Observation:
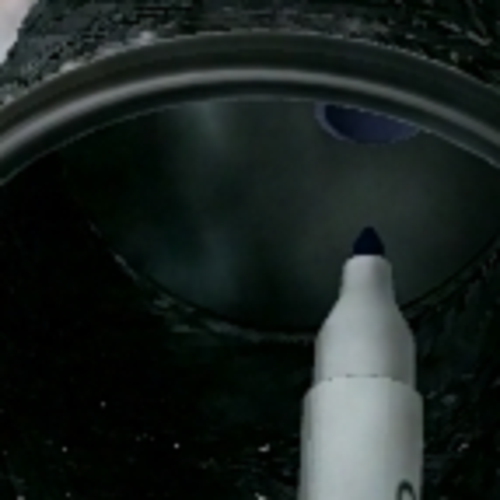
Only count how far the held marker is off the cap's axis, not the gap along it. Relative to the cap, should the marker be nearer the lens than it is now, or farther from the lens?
Nearer
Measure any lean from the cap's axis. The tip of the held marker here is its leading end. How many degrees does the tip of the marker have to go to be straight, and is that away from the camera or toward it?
3°, toward the camera
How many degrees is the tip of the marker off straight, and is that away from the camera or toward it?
3°, away from the camera
